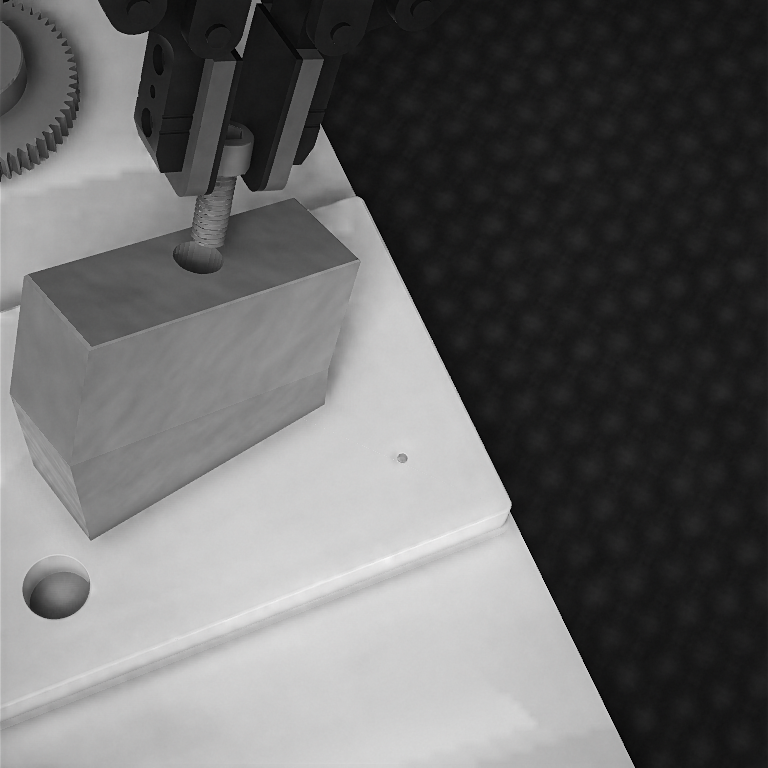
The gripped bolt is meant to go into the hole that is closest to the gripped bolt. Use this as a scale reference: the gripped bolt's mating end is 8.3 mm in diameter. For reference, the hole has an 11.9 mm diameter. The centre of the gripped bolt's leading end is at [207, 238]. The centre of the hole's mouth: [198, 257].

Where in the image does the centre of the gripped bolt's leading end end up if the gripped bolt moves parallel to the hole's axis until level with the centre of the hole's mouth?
[205, 249]

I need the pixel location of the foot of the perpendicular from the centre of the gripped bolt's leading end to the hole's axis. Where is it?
[200, 246]

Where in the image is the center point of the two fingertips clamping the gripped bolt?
[222, 144]

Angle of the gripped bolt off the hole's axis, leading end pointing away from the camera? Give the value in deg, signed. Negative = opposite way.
-6

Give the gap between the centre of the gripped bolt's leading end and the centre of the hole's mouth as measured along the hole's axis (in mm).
3.4 mm

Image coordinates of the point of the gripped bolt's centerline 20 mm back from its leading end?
[220, 163]

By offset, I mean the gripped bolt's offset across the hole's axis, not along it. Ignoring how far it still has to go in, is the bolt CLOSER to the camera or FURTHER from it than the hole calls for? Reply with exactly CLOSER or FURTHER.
FURTHER

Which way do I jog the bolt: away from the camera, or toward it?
toward

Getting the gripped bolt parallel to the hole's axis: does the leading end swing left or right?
Left

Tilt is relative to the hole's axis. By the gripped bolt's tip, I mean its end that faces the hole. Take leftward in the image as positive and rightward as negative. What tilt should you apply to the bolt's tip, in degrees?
2°

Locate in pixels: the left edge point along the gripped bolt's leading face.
[190, 235]

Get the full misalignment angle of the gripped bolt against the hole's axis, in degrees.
6 deg
